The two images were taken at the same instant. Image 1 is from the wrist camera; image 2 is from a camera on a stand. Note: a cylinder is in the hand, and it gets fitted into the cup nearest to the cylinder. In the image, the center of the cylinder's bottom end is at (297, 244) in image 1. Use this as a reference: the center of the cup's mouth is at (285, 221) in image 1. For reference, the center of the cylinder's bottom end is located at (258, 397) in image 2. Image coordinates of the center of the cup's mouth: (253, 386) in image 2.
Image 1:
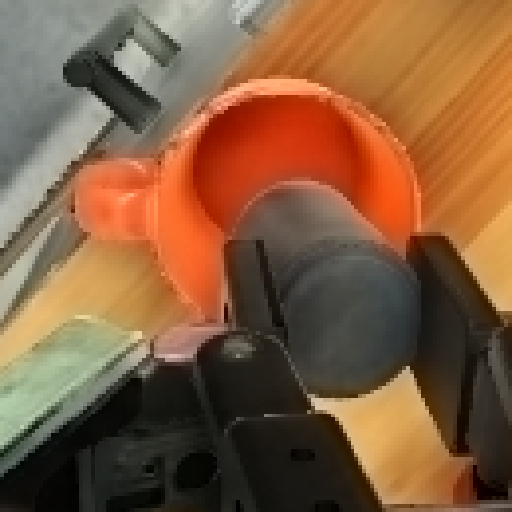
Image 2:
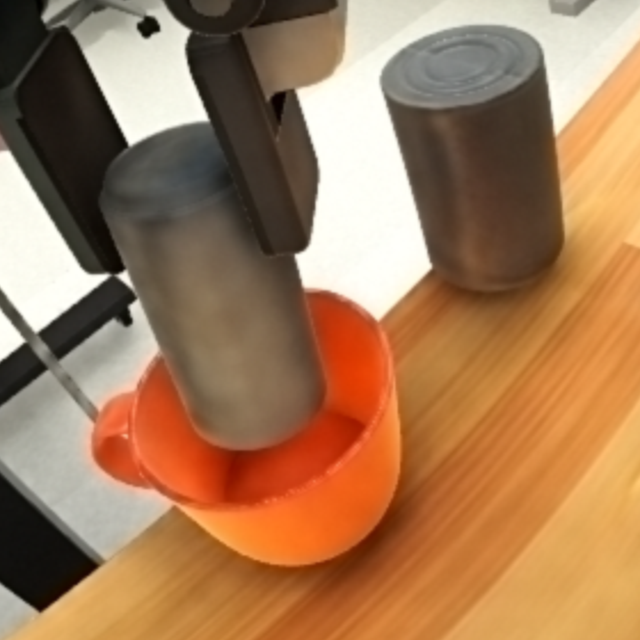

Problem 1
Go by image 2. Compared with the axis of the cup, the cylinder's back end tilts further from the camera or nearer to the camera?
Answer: Further
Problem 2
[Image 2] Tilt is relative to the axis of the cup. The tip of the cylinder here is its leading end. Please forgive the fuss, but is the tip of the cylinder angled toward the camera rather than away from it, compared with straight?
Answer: Yes
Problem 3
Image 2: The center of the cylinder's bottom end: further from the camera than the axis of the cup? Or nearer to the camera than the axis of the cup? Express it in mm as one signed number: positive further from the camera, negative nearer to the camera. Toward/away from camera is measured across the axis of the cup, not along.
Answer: -5.3
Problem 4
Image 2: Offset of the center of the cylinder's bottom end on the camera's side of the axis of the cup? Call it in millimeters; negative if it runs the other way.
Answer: +5.3
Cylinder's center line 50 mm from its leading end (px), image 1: (342, 318)
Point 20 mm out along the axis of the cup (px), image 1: (291, 254)
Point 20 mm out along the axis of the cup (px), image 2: (218, 321)
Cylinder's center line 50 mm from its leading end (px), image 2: (183, 180)
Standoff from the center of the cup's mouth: 2.0 mm
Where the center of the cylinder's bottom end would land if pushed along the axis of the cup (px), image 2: (261, 403)
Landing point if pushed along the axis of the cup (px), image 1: (297, 241)
